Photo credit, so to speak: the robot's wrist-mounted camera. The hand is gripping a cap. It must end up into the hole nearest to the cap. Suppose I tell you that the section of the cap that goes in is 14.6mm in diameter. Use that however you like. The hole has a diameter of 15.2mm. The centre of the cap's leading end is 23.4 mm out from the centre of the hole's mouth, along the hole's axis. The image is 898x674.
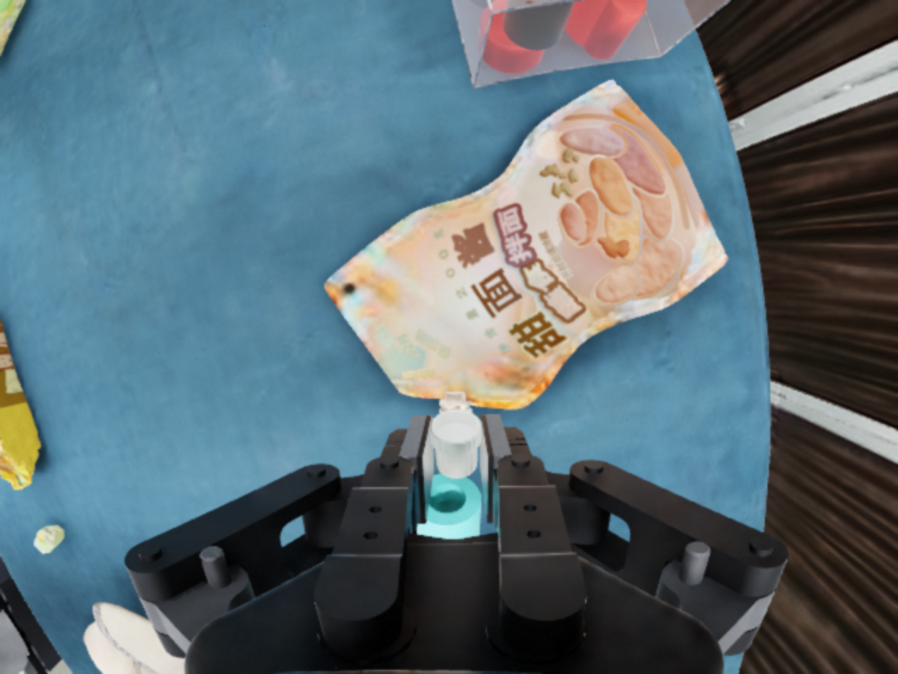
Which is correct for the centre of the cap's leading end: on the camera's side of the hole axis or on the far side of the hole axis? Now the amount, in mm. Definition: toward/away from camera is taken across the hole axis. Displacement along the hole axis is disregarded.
Camera's side, 3 mm

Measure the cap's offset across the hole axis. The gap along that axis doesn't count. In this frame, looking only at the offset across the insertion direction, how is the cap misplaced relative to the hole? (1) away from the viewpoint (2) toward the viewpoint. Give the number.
2

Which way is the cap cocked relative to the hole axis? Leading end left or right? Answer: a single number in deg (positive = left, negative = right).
-0.9

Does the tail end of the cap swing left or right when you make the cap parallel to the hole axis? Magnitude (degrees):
Right, 0.9°

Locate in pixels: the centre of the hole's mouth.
[446, 498]

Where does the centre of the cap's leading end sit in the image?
[456, 464]

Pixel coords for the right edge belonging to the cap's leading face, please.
[477, 463]

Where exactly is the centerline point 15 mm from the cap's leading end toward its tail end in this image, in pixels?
[456, 434]

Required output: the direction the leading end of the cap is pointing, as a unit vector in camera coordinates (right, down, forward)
[0.03, 0.86, 0.52]

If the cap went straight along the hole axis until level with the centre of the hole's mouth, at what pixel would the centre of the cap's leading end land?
[457, 503]
